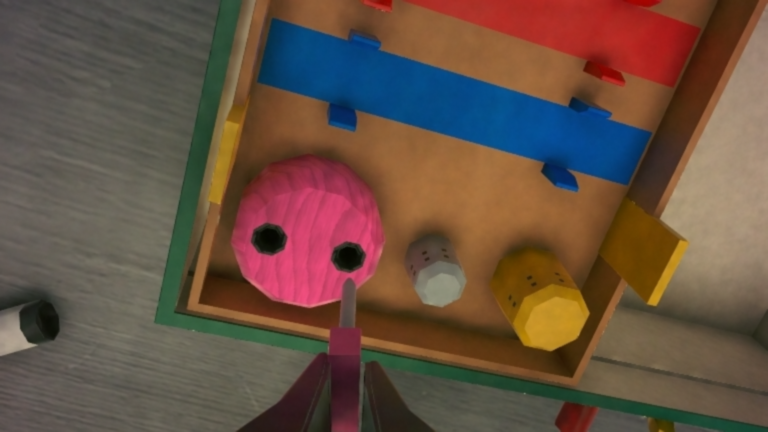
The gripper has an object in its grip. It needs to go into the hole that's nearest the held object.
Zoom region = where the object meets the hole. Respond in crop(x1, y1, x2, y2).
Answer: crop(270, 200, 410, 340)
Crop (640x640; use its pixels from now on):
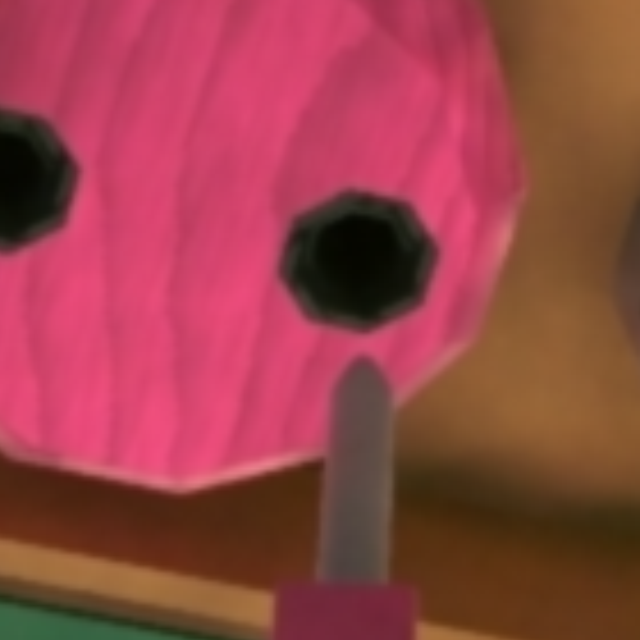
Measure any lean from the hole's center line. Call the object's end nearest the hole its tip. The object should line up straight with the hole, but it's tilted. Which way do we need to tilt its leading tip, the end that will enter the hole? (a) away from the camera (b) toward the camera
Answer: a
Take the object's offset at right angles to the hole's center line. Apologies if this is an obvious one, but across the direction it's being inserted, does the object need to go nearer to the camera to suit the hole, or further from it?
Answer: nearer
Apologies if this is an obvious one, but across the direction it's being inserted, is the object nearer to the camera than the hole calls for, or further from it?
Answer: further
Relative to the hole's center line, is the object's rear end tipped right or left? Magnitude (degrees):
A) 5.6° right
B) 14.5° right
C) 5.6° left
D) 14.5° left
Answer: C
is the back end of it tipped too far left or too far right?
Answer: left
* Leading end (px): [363, 363]
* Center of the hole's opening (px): [358, 262]
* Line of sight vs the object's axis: 31.7°
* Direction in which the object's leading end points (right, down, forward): [-0.02, -0.44, 0.90]
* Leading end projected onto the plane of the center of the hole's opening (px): [354, 294]
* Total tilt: 6.0°
